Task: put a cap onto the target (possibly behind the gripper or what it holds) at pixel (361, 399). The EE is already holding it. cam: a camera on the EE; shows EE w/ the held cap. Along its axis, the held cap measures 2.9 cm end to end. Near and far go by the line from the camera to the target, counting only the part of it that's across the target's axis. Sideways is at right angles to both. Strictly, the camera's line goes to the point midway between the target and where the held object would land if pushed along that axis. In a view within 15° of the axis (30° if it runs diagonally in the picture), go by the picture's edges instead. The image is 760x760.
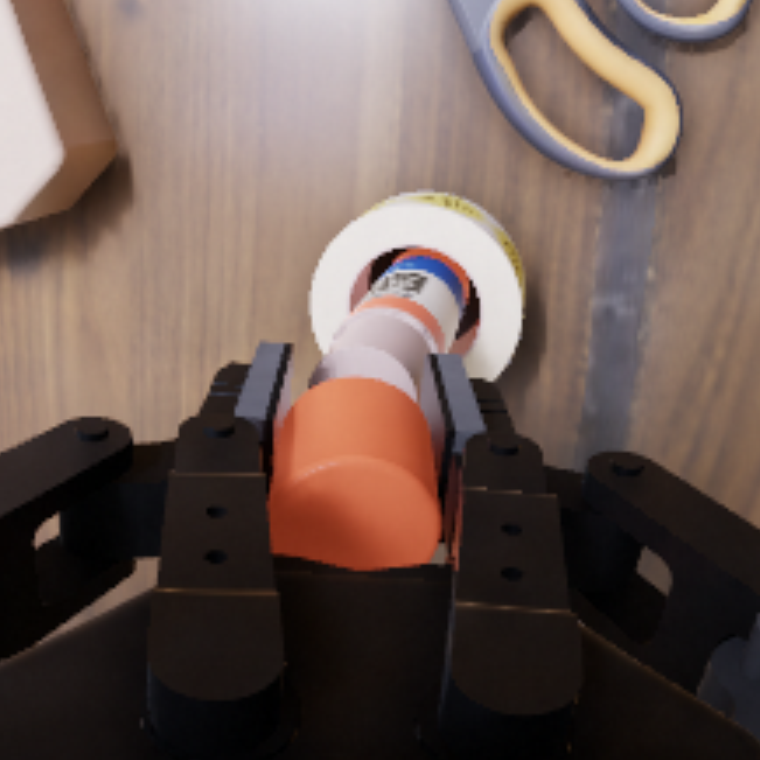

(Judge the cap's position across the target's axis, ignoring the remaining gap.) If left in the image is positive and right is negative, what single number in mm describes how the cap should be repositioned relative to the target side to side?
+3.3 mm

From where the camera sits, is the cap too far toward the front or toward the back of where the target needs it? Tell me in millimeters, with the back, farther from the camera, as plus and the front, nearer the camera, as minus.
-4.7 mm

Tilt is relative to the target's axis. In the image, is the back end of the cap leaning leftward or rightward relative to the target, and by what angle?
Rightward, 13°

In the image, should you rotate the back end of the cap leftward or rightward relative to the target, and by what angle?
Leftward, 13°

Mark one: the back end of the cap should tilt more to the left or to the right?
left
